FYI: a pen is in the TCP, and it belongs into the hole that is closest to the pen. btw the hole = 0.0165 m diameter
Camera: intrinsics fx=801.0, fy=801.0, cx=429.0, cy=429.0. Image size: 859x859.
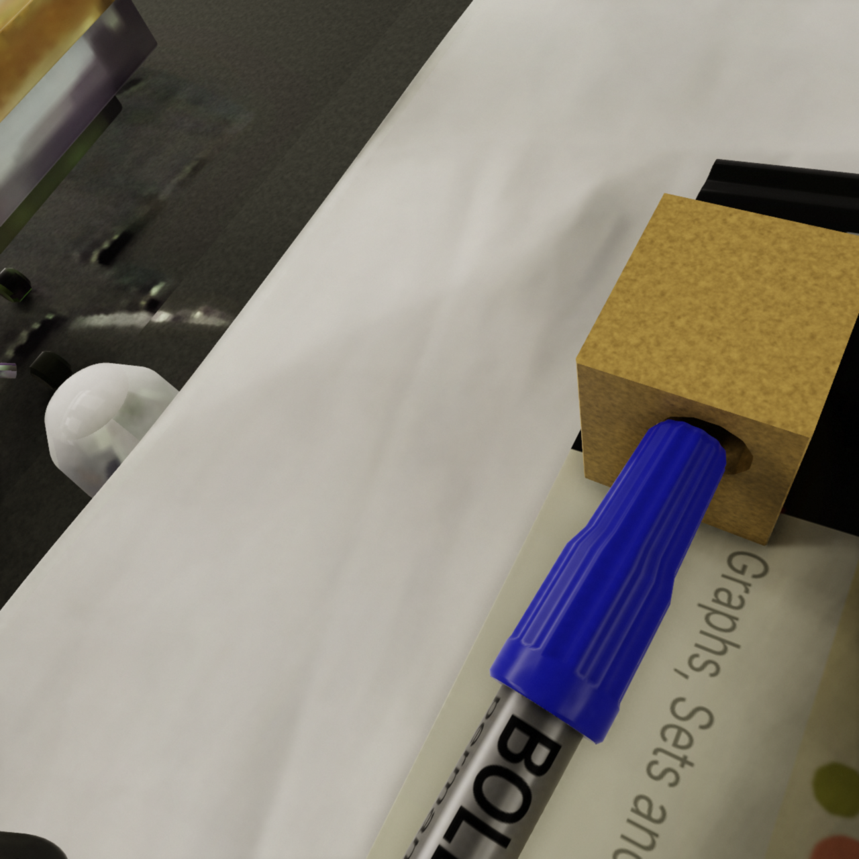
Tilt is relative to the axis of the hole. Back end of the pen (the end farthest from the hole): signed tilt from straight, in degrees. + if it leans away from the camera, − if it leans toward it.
6.2°
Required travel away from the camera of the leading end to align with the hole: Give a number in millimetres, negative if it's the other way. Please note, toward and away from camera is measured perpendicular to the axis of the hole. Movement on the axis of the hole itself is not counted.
3.5
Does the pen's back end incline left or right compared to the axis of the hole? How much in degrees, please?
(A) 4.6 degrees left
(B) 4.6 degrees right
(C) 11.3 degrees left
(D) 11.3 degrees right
A
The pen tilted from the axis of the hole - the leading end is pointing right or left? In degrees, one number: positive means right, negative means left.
4.6
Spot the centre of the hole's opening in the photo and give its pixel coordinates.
(702, 446)
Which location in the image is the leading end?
(691, 440)
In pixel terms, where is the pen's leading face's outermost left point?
(654, 422)
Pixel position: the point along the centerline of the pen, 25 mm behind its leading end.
(620, 568)
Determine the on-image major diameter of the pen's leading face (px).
83
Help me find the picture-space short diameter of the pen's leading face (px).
31
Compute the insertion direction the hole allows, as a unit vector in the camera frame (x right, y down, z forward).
[0.48, -0.80, 0.36]
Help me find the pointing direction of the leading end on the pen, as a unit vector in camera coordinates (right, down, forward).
[0.53, -0.81, 0.24]
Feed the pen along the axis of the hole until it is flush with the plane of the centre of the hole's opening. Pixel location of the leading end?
(695, 432)
